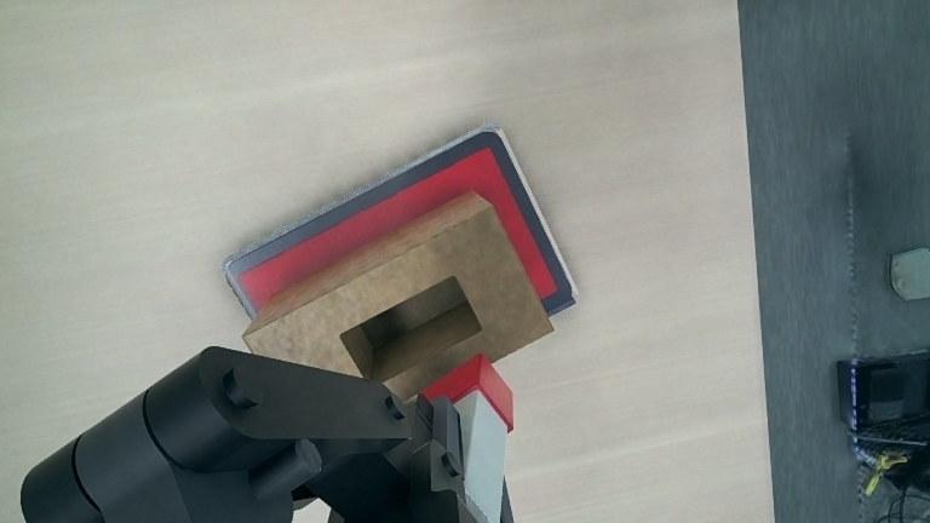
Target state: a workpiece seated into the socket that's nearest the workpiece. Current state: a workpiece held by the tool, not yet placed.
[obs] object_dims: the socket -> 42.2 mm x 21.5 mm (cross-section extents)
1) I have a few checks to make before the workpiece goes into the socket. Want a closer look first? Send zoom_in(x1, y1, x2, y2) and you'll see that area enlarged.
zoom_in(200, 173, 550, 523)
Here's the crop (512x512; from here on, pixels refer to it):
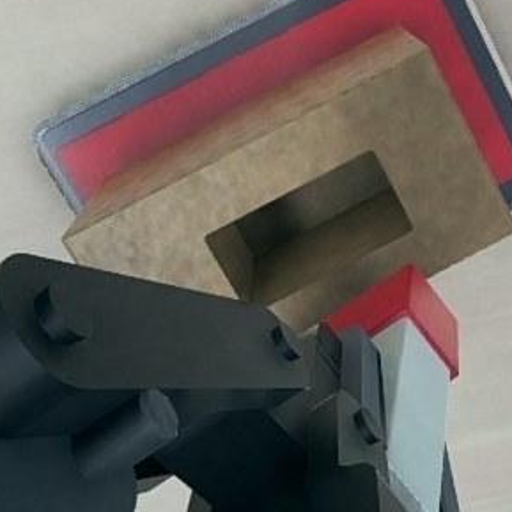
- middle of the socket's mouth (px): (310, 233)
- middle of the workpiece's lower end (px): (364, 338)
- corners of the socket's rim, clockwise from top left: (202, 237), (372, 148), (415, 229), (249, 316)
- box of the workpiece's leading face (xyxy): [271, 260, 460, 412]
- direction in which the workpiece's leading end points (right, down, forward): [0.07, -0.25, 0.97]
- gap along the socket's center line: 12.1 mm
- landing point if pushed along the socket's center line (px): (359, 315)
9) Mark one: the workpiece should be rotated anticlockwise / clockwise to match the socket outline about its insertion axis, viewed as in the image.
clockwise
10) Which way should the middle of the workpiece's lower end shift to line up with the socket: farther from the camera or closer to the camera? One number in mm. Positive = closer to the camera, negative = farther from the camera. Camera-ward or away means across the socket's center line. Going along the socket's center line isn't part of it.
21.6
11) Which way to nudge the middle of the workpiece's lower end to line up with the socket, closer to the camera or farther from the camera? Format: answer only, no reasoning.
closer
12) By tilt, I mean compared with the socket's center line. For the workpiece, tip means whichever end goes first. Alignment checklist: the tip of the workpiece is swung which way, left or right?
right
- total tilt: 11°
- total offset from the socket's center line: 23.0 mm
